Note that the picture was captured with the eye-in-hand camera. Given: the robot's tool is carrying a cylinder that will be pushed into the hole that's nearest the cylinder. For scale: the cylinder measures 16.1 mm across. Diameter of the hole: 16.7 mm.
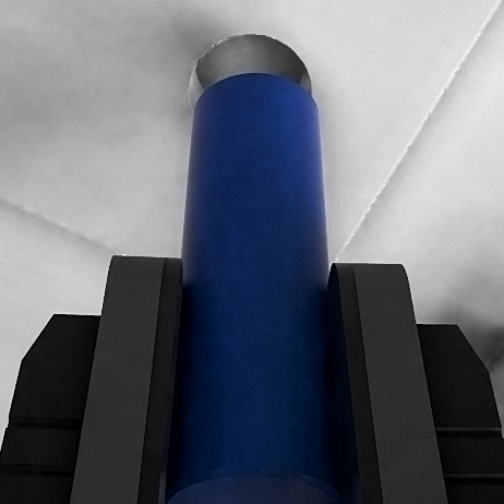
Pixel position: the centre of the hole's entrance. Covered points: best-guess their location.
(250, 92)

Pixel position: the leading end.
(256, 117)

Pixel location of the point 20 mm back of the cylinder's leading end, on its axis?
(254, 243)

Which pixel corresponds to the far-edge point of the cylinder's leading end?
(257, 160)

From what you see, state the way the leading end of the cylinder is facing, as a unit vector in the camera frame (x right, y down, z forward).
[0.01, -0.67, 0.75]

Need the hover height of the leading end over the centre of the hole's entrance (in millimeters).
11 mm

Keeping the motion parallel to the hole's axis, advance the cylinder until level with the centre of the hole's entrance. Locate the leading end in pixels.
(255, 88)

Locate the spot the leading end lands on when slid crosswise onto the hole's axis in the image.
(250, 121)

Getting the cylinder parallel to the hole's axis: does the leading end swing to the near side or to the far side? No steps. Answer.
Far side

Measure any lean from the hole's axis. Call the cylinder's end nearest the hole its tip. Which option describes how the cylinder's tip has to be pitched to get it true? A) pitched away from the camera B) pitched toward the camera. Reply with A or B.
A

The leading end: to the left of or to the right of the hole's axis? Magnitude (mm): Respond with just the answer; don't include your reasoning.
Right, 1 mm

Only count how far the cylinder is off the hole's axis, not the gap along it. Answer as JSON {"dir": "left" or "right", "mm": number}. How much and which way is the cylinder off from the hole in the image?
{"dir": "right", "mm": 1}

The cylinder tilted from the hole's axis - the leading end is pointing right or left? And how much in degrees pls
Right, 1.2°

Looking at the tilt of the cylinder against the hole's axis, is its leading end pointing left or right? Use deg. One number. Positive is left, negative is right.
-1.2

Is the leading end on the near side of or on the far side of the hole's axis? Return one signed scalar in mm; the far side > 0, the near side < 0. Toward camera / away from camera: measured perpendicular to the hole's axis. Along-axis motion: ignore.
-1
